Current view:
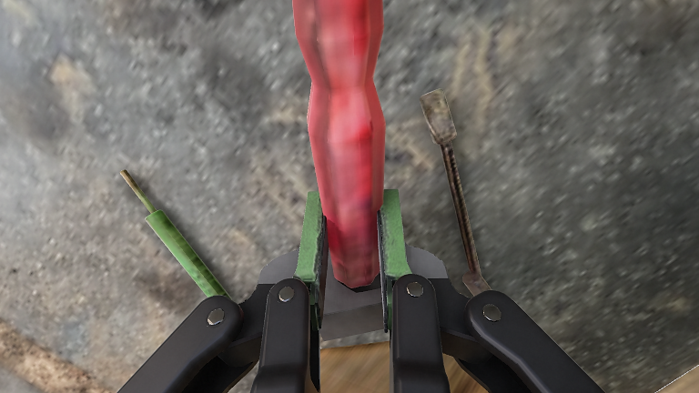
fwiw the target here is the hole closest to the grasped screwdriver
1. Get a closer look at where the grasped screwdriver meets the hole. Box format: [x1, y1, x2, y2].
[190, 90, 450, 350]
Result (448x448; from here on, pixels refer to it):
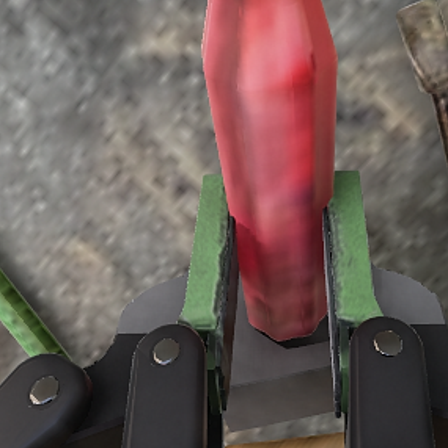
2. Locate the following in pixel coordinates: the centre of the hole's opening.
[297, 300]
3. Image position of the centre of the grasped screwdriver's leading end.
[287, 306]
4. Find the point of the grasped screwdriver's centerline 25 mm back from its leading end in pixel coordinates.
[282, 251]
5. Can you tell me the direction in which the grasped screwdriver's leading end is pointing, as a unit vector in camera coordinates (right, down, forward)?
[0.07, 0.72, 0.69]
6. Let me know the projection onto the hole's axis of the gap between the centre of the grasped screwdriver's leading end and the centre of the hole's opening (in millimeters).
2.0
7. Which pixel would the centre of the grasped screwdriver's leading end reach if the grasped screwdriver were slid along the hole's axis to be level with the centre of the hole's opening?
[288, 310]
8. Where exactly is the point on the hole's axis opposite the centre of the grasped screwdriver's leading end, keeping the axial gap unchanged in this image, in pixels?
[297, 296]
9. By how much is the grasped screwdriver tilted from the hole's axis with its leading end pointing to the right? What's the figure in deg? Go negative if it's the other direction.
-1
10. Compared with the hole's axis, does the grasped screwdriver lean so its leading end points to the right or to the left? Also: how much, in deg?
1° left
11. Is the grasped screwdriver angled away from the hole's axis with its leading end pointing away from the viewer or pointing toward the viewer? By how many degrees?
2° toward
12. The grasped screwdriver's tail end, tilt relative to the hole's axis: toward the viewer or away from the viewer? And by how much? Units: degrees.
2° away
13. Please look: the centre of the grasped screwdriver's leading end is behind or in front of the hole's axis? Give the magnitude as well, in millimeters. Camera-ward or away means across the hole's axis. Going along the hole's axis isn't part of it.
2.9 mm in front
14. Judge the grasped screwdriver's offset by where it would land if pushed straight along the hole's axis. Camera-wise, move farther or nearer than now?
Farther
